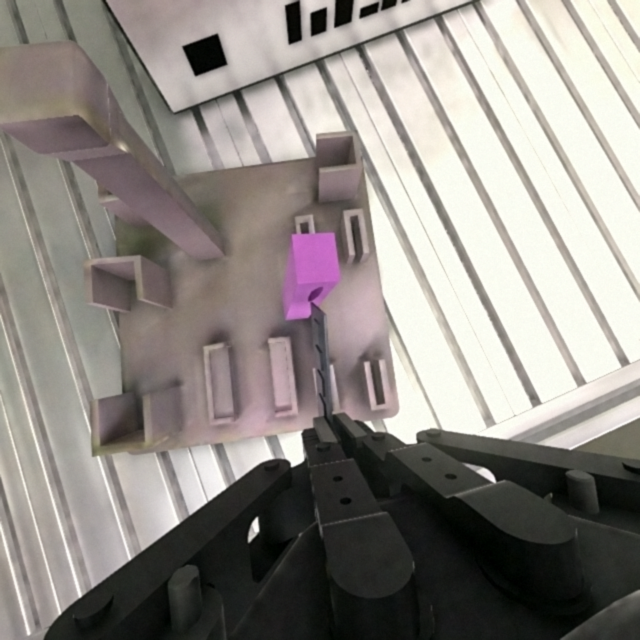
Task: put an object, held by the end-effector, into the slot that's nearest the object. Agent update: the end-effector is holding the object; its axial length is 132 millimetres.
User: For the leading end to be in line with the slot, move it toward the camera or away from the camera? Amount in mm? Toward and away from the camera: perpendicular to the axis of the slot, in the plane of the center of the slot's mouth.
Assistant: Hard to tell from this view: probably between 4 mm away and 14 mm away. A closer look or another angle would help.
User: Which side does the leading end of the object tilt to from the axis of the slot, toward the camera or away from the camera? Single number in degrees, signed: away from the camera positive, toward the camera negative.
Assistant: -22
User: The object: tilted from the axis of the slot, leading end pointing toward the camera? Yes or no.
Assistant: yes
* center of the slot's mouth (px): [314, 295]
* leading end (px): [317, 307]
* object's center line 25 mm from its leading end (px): [320, 357]
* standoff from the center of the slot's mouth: 8 mm
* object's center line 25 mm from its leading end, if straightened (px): [324, 361]
